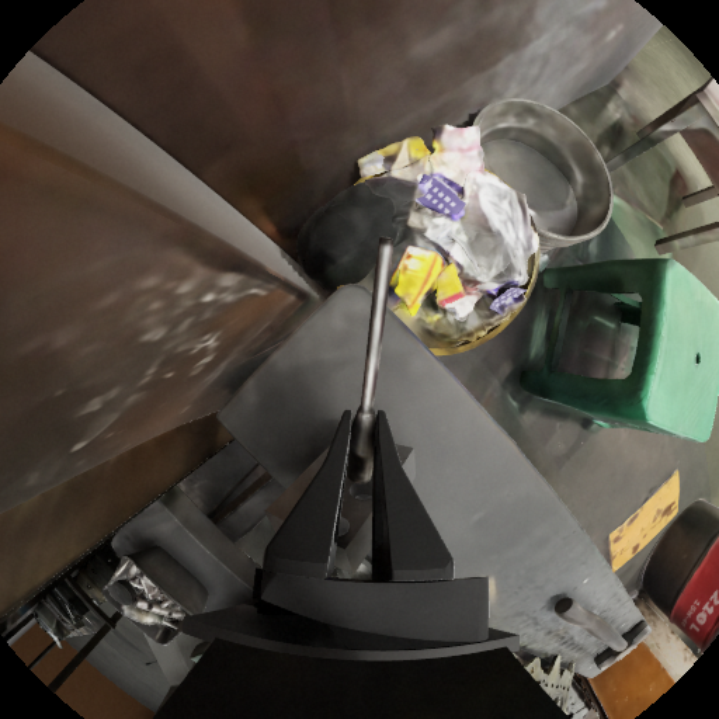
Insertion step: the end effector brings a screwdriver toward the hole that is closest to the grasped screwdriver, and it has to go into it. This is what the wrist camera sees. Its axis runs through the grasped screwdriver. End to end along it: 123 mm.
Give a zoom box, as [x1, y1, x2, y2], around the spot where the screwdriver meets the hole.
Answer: [280, 390, 430, 540]
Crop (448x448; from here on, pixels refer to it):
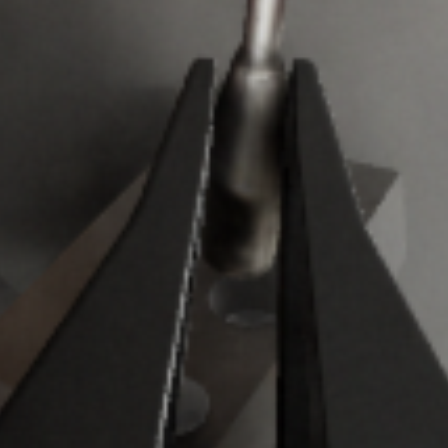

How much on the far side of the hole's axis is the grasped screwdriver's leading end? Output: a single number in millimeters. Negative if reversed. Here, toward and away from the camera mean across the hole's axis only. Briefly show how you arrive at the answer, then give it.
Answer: Leading end at (234, 252), hole at (247, 298)
Gap along the axis ≈ 9.1 mm
Pushed straight in, it lands at (241, 285)
Its miss has a component of 14.5 px farther from the camera
Scale that way ≈ 3.68 px/mm
Offset = 14.5 / 3.68 = 3.9 mm
Answer: 3.9

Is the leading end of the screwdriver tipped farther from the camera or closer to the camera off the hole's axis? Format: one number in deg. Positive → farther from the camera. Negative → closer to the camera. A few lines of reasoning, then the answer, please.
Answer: If it were straight, the screwdriver would be seen about 47° from end-on
It's seen about 39° from end-on
Its back end leans 47 - 39 = 8° closer to the camera, so its leading end points farther from the camera
Answer: 8
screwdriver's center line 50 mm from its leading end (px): (262, 44)
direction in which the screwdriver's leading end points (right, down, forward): [-0.09, 0.86, 0.50]
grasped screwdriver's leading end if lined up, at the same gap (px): (241, 265)
